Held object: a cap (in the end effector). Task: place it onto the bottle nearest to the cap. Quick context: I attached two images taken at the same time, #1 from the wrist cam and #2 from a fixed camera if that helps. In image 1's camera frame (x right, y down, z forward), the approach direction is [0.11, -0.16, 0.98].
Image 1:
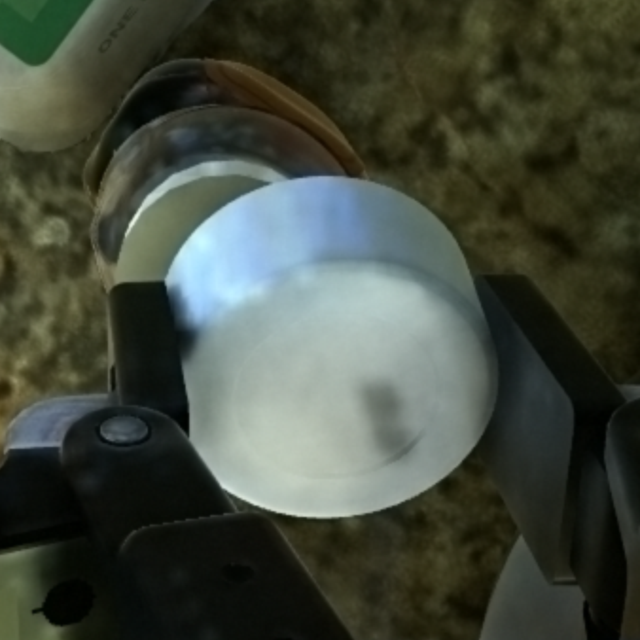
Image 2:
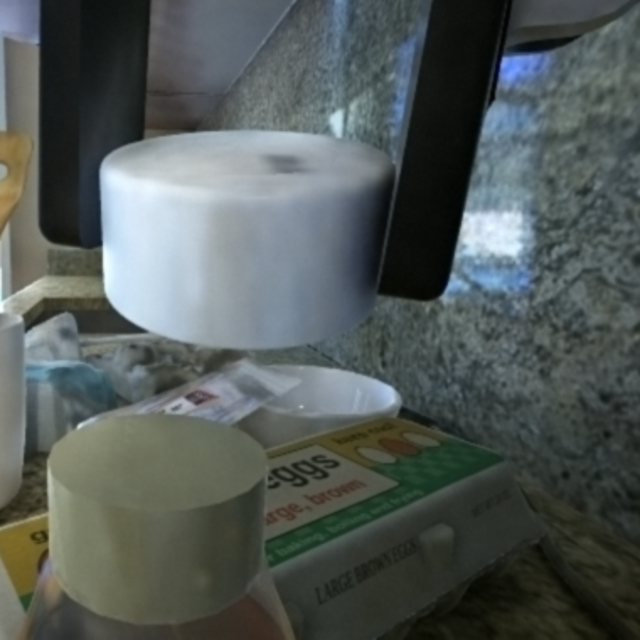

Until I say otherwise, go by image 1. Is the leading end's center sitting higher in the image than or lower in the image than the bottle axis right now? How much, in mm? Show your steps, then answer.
Leading end at [314, 311], bottle at [226, 287]
Gap along the axis ≈ 28.7 mm
Pushed straight on, it lands at [302, 264]
Its miss has a component of 24.0 px up in the image
Scale that way ≈ 6.31 px/mm
Offset = 24.0 / 6.31 = 3.8 mm
Final answer: Higher, 3.8 mm
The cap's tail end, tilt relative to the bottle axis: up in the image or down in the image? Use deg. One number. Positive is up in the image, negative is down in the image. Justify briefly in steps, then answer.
Leading end at [314, 311]
10 mm back along its center line: [324, 355]
If it were straight, that would be at [319, 330]
The difference has a component of 25.8 px down in the image
At about 7.72 px/mm, that's 25.8 / 7.72 = 3.3 mm
Its tail end leans asin(3.3 / 10) = 19° that way, so its leading end points up in the image
Final answer: -19
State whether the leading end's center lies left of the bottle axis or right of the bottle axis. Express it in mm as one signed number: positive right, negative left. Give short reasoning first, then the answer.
Leading end at [314, 311], bottle at [226, 287]
Gap along the axis ≈ 28.7 mm
Pushed straight on, it lands at [302, 264]
Its miss has a component of 75.0 px right
Scale that way ≈ 6.52 px/mm
Offset = 75.0 / 6.52 = 11.5 mm
Final answer: 11.5
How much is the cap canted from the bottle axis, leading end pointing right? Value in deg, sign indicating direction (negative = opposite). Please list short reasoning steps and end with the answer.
Leading end at [314, 311]
10 mm back along its center line: [324, 355]
If it were straight, that would be at [319, 330]
The difference has a component of 7.0 px right
At about 8.07 px/mm, that's 7.0 / 8.07 = 0.9 mm
Its tail end leans asin(0.9 / 10) = 5° that way, so its leading end points left
Final answer: -5
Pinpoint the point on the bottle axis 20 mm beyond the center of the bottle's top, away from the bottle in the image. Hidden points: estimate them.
[226, 319]
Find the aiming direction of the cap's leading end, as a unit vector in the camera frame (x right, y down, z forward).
[0.01, -0.48, 0.88]
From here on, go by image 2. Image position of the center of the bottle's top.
[157, 451]
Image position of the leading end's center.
[237, 278]
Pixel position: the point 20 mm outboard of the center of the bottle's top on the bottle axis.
[158, 331]
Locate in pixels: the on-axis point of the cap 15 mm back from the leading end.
[241, 181]
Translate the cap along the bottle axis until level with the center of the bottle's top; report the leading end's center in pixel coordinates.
[232, 453]
